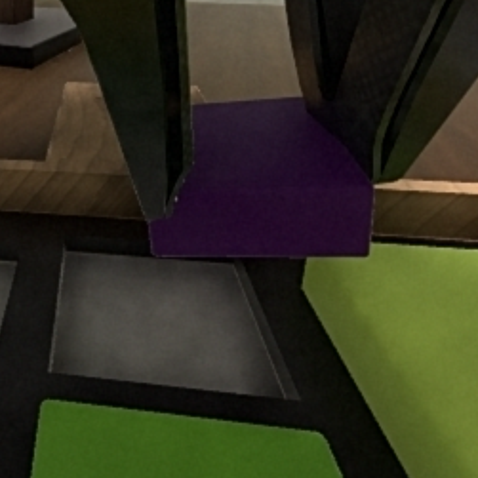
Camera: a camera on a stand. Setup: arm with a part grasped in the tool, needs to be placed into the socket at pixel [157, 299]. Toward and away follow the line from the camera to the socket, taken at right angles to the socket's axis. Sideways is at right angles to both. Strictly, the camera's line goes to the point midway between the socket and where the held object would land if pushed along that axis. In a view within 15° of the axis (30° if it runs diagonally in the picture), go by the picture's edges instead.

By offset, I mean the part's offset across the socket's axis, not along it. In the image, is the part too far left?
No
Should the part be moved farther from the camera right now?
No
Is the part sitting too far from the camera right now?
Yes
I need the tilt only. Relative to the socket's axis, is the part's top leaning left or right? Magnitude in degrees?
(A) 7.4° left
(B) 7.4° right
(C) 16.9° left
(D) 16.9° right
A
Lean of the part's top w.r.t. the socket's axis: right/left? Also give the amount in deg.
left, 7.4°
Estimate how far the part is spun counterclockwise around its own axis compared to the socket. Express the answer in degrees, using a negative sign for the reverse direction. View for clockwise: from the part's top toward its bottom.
-4.8
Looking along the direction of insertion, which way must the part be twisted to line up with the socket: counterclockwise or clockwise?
counterclockwise
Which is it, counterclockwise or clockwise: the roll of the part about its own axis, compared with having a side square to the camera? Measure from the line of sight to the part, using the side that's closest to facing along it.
counterclockwise
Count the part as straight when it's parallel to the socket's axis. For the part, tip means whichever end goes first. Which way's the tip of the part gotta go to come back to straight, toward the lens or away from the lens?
Toward
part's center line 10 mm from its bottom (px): x=236, y=144
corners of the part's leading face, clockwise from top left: x=150, y=158, x=307, y=151, x=371, y=260, x=151, y=258
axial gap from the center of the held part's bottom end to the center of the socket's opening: 11.7 mm
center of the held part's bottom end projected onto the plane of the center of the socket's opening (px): x=230, y=261
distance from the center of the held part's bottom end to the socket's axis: 16.9 mm
